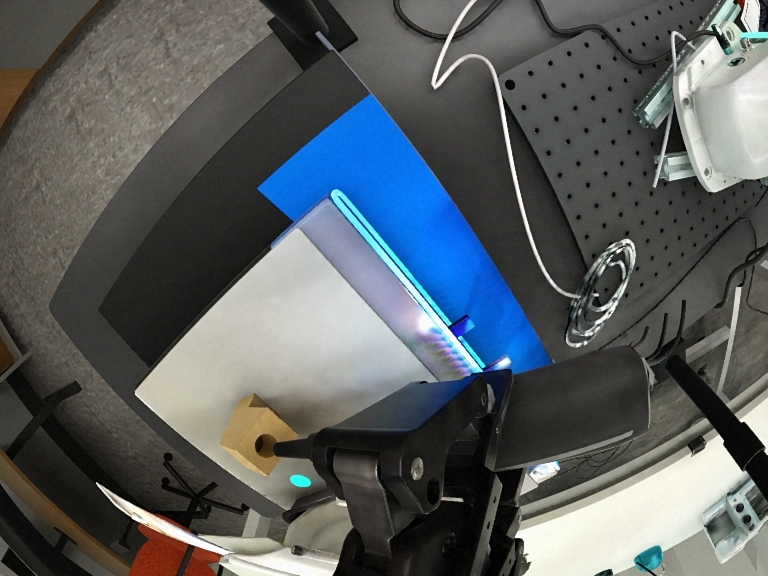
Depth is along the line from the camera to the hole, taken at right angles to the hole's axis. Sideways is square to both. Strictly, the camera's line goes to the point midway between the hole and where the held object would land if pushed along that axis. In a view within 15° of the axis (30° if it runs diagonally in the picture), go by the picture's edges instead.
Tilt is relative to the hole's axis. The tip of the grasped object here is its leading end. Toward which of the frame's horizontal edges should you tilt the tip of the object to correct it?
Toward the top edge

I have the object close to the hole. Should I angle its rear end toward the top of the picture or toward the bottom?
Bottom

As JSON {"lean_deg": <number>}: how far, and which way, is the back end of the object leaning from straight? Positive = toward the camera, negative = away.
{"lean_deg": -23}

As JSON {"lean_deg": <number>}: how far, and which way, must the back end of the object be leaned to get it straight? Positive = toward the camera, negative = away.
{"lean_deg": 23}

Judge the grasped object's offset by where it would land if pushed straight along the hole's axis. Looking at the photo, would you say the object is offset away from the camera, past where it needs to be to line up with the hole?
No

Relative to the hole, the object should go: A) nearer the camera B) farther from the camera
B

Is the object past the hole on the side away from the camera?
No
